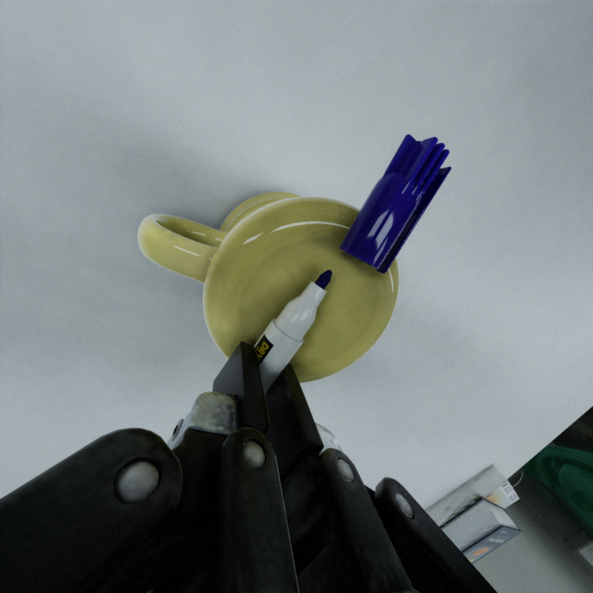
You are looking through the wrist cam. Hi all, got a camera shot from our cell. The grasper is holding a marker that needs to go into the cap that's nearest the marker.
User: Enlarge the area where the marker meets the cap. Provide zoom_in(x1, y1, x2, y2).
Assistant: zoom_in(290, 220, 420, 350)
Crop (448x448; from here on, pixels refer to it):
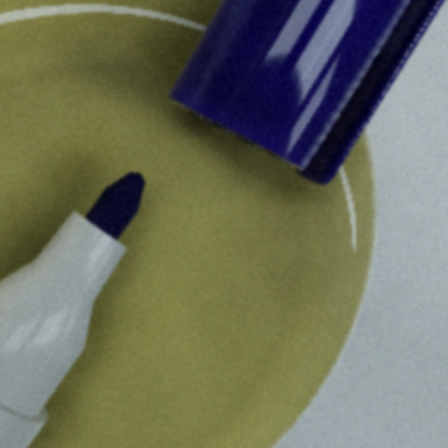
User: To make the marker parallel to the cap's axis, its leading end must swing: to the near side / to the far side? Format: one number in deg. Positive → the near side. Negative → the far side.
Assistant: +10
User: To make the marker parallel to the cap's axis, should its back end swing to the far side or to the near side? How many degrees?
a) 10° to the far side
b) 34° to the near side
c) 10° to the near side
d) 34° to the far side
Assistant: a
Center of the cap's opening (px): (233, 134)
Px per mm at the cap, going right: 9.8
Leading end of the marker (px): (140, 173)
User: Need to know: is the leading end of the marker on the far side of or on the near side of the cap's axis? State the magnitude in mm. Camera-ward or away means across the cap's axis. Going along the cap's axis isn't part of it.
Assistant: Can't tell exactly from this view: probably between 16.0 mm to the near side and 4.0 mm to the far side. I'd look again from closer, or from another side.
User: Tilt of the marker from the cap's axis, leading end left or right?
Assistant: Right
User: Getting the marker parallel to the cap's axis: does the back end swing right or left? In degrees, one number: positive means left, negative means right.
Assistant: -5
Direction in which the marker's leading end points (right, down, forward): [0.57, -0.81, -0.12]
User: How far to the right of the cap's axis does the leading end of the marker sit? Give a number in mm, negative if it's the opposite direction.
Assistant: -6.4
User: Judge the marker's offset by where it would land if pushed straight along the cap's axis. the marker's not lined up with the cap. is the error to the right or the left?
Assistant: to the left
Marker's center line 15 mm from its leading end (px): (61, 284)
